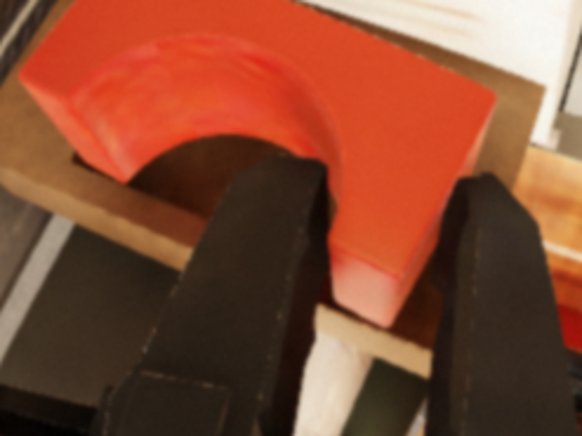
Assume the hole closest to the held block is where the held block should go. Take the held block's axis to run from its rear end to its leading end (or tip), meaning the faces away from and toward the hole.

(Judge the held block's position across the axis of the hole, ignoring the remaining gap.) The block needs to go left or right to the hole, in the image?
Left
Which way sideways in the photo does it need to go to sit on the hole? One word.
left
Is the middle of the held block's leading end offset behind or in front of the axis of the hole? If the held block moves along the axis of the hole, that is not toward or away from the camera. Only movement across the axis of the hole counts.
in front
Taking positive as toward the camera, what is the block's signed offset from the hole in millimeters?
+10.6 mm
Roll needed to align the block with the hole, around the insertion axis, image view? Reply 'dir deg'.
ccw 6
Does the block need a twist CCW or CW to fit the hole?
It needs a 6° twist CCW.
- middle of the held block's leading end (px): (268, 170)
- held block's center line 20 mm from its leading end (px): (252, 113)
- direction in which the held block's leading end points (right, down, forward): [0.12, 0.33, 0.94]
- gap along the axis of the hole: 10.8 mm
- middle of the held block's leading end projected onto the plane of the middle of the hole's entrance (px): (274, 194)
